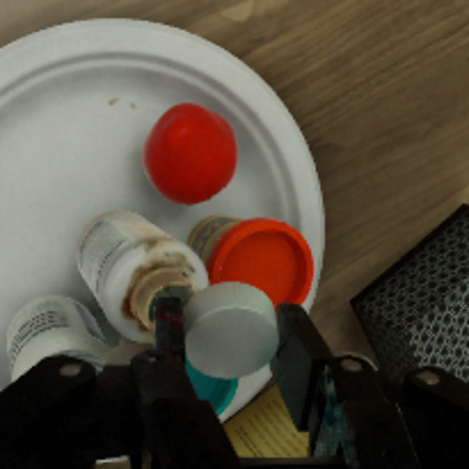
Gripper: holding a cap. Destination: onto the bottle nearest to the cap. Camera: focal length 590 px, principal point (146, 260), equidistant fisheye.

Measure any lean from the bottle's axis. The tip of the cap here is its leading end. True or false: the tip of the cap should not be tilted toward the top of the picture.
True

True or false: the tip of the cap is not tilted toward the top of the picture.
False

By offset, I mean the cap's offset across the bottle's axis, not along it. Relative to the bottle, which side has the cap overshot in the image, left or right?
Right

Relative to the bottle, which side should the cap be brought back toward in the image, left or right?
Left

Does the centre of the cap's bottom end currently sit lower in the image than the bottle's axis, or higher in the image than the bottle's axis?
higher

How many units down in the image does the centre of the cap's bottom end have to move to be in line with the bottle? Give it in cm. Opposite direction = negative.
0.96

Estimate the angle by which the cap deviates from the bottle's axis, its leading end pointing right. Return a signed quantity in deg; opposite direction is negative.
15

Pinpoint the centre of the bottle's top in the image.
(175, 311)

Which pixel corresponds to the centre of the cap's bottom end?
(228, 319)

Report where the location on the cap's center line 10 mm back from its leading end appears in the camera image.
(231, 342)

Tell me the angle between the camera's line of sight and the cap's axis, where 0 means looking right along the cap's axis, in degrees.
39°

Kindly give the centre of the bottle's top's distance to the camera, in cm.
20.5 cm

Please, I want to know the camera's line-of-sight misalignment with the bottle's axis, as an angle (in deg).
26°

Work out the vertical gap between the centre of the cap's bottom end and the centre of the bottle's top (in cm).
3.71 cm

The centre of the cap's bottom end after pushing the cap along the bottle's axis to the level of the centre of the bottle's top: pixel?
(187, 284)

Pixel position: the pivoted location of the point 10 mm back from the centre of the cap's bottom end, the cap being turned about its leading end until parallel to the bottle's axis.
(241, 331)
